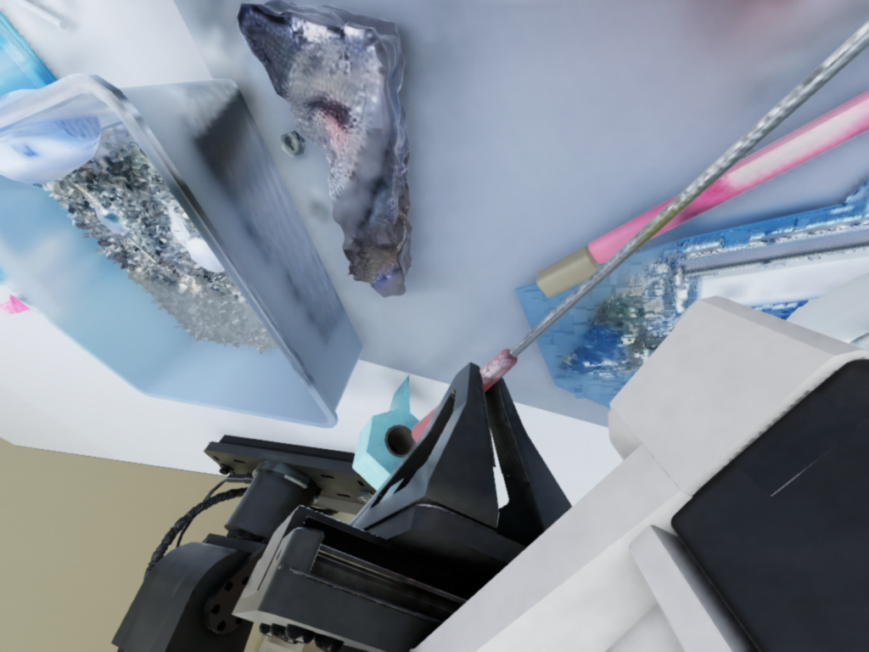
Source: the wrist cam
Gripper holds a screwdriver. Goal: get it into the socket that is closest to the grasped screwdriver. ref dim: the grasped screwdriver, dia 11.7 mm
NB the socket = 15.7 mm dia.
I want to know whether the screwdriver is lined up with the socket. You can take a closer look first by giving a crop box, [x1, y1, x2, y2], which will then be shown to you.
[370, 390, 470, 490]
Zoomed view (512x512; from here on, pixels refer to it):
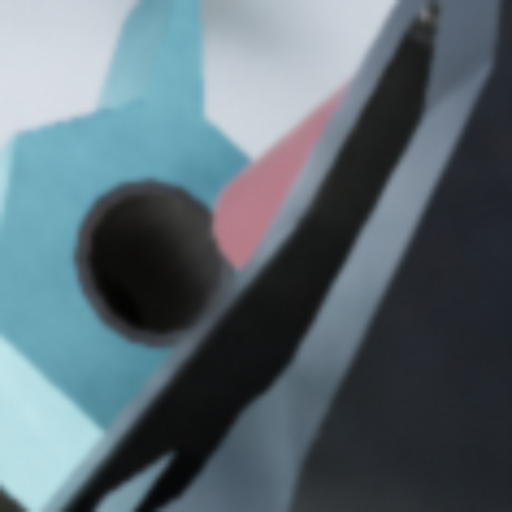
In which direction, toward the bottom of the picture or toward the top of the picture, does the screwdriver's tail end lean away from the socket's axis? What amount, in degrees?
3° up
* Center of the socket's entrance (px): (155, 261)
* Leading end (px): (252, 235)
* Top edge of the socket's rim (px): (160, 193)
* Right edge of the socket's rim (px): (222, 273)
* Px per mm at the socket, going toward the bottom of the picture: 8.8
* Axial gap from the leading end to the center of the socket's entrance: 9.3 mm
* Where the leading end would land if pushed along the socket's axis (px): (219, 265)
